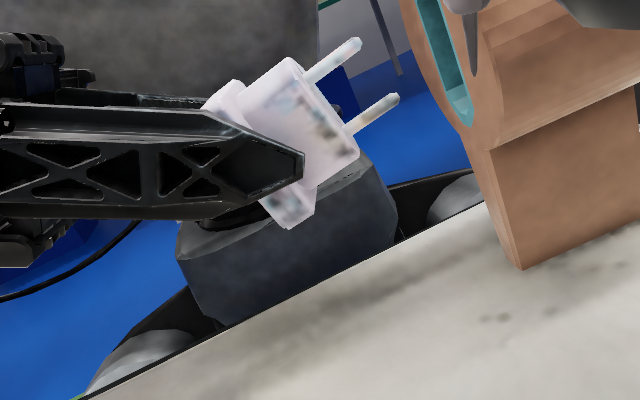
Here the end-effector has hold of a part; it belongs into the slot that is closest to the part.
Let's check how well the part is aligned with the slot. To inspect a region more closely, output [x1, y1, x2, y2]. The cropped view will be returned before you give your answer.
[210, 0, 520, 310]
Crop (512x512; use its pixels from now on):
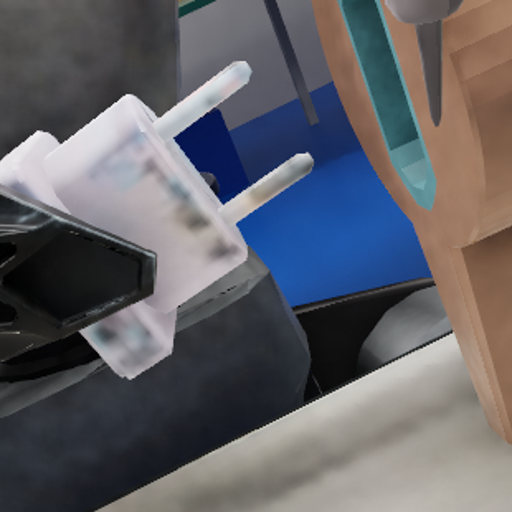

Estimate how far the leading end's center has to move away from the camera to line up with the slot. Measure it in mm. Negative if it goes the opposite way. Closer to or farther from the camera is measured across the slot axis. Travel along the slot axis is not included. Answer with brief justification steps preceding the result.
Leading end at (280, 113), slot at (384, 83)
Gap along the axis ≈ 15.1 mm
Pushed straight in, it lands at (363, 75)
Its miss has a component of 16.3 px away from the camera
Scale that way ≈ 1.88 px/mm
Offset = 16.3 / 1.88 = 8.7 mm
Answer: -8.7

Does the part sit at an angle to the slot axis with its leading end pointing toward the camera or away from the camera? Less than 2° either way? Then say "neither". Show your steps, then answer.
If it were straight, the part would be seen about 79° from end-on
It's seen about 94° from end-on
Its rear end leans 94 - 79 = 15° away from the camera, so its leading end points toward the camera
Answer: toward

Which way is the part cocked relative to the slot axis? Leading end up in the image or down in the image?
up
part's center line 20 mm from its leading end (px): (185, 181)
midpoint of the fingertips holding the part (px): (156, 255)
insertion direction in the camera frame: [0.91, -0.42, -0.03]
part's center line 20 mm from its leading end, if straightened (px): (172, 163)
